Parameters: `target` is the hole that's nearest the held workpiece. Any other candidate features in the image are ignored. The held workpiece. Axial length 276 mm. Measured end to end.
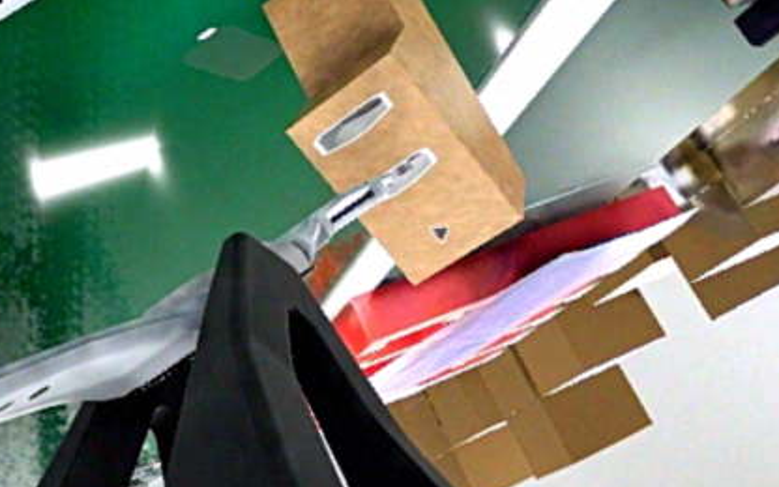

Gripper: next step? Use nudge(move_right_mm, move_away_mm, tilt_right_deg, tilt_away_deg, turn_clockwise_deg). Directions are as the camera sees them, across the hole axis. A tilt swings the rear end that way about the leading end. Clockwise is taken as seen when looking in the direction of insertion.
nudge(2.9, 1.4, 9, 12, 0)
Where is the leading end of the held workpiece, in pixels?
[384, 184]
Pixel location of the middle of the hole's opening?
[397, 179]
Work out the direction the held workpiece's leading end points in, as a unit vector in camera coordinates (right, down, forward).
[0.32, -0.12, 0.94]
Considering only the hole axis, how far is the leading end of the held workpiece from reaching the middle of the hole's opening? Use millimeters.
10 mm
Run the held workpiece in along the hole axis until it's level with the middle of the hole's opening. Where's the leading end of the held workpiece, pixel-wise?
[389, 172]
